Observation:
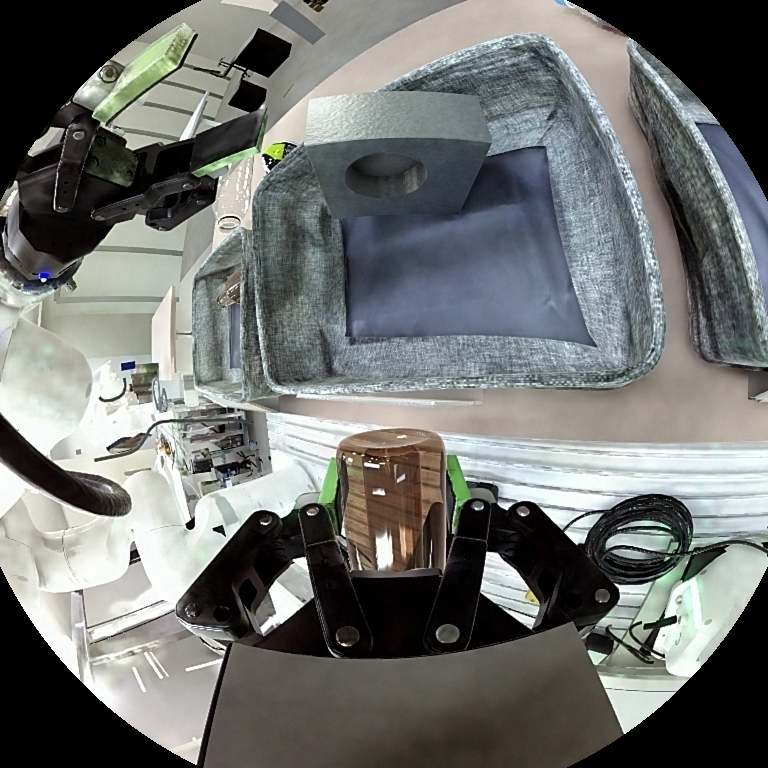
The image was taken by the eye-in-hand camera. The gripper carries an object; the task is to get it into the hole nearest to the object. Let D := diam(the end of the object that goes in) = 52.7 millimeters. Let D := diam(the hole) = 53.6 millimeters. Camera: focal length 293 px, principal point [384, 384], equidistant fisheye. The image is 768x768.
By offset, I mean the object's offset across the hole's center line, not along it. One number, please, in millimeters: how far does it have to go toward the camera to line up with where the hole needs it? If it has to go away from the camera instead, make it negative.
-30 mm
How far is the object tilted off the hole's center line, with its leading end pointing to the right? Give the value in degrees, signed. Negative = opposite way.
-1
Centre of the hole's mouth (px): [385, 177]
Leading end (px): [389, 436]
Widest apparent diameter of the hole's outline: 83 px
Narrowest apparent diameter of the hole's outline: 46 px
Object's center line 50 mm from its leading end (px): [395, 529]
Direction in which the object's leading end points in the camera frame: [-0.07, -1.00, -0.04]
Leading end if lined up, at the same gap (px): [401, 423]
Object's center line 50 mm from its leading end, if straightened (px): [394, 528]
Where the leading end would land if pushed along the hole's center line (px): [373, 148]
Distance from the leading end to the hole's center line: 31 mm
